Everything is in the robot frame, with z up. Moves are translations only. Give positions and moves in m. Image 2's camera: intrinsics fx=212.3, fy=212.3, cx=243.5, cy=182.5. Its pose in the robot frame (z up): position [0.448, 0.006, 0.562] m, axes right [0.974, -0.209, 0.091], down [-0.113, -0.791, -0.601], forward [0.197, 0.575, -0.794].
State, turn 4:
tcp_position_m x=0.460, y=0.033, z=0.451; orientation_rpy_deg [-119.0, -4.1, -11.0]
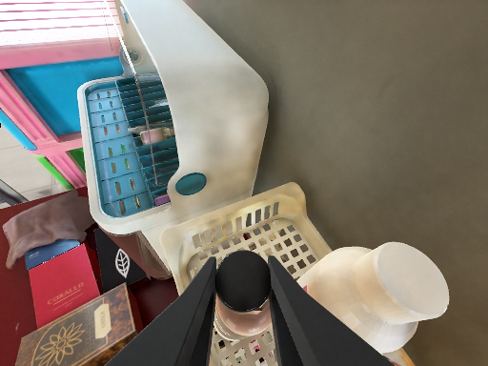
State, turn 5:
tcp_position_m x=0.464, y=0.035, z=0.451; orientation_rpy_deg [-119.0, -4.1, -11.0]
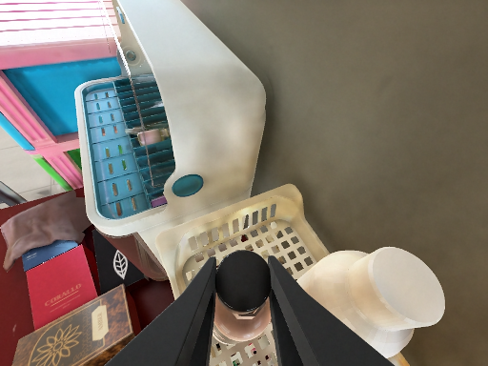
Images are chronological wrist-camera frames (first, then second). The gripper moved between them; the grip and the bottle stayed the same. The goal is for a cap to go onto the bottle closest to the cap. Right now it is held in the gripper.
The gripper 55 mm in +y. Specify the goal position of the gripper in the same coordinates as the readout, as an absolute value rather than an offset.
x=0.464, y=0.090, z=0.451
